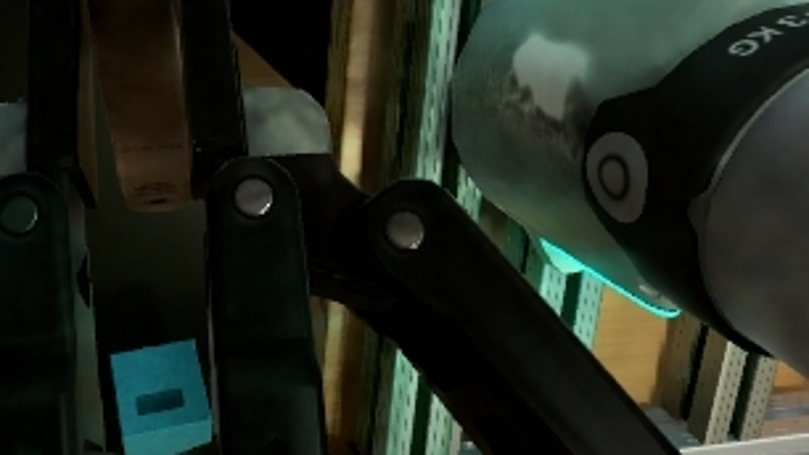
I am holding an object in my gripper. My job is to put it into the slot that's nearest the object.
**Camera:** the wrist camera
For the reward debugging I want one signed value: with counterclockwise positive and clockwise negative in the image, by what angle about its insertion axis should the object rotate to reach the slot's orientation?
7°
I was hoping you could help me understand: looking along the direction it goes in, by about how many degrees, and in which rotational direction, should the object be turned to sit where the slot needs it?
7° counterclockwise
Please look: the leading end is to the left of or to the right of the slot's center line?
Right
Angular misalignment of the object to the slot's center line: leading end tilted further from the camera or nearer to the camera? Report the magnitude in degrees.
24° further
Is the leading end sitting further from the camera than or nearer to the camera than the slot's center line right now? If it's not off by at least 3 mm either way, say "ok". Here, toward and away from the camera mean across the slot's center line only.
ok
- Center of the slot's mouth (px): (159, 401)
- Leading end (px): (159, 202)
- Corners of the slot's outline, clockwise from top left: (133, 396), (181, 387), (185, 406), (137, 416)
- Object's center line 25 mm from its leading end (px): (157, 187)
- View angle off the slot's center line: 22°
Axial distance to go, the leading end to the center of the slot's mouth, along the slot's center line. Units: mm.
Unclear from this far: roughly 171 to 219 mm. A closer look would help.
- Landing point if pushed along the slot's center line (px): (171, 403)
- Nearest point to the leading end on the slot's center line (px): (142, 199)
